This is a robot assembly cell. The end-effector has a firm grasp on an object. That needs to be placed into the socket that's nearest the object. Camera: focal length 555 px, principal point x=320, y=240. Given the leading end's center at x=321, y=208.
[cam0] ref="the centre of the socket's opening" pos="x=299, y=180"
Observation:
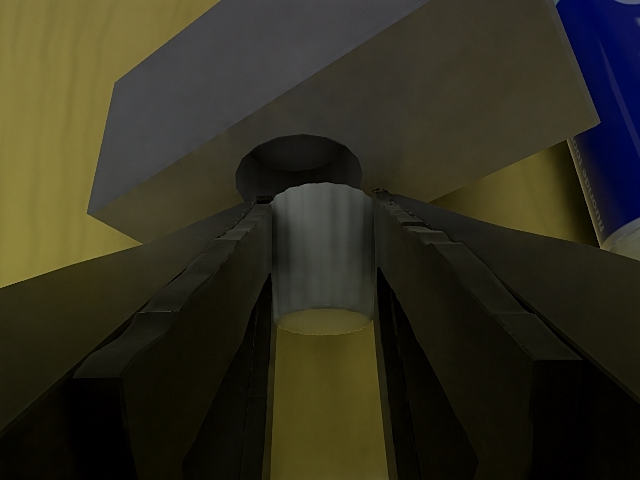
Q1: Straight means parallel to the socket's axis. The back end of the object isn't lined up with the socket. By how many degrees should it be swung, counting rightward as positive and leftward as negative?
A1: +4°
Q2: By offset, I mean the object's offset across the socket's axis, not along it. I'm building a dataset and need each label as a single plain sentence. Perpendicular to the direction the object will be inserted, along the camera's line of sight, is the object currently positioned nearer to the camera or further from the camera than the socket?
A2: It is positioned further from the camera.
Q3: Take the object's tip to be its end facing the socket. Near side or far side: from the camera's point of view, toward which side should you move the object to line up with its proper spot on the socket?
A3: Near side
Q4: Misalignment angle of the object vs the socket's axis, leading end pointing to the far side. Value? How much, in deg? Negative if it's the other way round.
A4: -10
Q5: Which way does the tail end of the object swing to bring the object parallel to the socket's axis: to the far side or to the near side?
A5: Near side
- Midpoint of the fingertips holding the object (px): x=323, y=230
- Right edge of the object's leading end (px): x=375, y=206
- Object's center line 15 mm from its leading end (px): x=323, y=295
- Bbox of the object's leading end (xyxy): [268, 180, 376, 231]
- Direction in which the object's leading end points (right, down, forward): [-0.01, -0.91, 0.42]
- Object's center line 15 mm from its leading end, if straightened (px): x=329, y=288
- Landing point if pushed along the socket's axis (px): x=319, y=187
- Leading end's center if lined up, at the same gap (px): x=300, y=201
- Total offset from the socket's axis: 4 mm
